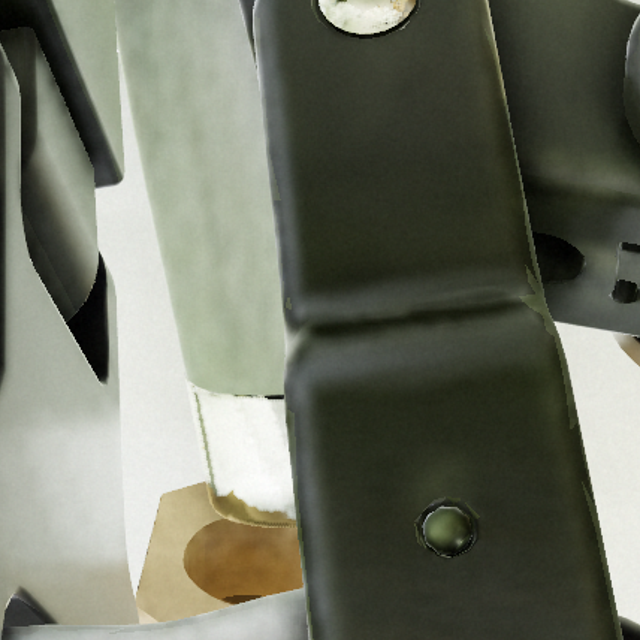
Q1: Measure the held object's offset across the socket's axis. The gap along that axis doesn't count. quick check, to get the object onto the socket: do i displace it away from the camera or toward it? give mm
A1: toward the camera, 4.2 mm
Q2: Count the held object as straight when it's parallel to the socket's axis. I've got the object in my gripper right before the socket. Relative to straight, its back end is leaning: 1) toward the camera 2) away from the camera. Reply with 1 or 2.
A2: 2
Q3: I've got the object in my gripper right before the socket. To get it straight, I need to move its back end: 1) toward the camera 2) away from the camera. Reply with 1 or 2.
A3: 1
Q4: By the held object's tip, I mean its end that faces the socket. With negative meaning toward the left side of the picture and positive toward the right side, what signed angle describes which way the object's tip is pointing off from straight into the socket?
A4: +9.9°
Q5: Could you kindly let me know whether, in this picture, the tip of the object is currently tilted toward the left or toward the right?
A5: The tip is tilted toward the right.
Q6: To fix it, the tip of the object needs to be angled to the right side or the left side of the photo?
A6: It needs to be angled to the left side.
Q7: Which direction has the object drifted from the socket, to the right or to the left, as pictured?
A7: It has drifted to the right.
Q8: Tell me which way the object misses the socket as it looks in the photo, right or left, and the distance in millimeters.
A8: Right, 2.0 millimeters
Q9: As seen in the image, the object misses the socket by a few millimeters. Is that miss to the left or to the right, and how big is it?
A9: To the right, 2.0 mm
